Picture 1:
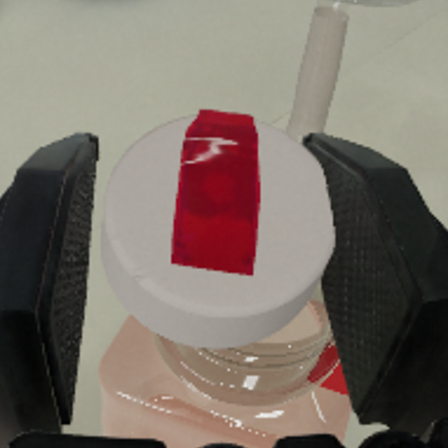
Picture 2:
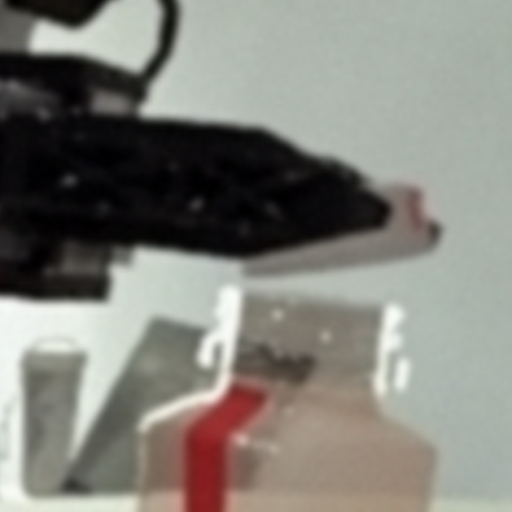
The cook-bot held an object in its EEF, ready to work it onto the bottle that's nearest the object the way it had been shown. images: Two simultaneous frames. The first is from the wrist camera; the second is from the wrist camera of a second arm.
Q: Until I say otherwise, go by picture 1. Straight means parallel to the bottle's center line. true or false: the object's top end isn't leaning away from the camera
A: true

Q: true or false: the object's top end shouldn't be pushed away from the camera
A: false

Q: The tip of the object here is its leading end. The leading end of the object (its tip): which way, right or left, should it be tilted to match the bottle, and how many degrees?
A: Right, 3°

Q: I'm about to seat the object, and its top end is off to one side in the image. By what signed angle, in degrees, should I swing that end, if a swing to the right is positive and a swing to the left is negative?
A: -3°

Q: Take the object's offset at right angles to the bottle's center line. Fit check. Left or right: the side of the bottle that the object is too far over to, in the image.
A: Left

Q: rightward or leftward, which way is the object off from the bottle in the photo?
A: leftward
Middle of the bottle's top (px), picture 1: [264, 272]
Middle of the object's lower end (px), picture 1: [214, 242]
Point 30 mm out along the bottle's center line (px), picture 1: [297, 147]
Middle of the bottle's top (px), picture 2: [313, 297]
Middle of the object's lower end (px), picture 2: [337, 263]
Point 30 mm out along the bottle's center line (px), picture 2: [334, 160]
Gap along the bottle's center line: 7.7 mm
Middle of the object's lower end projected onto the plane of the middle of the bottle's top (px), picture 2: [332, 297]
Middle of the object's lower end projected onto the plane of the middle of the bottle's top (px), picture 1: [209, 269]

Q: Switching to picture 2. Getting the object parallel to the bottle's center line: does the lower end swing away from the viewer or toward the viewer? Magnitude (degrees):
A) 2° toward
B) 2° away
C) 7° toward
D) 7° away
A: D

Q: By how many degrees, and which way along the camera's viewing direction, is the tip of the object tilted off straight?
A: 7° toward the camera
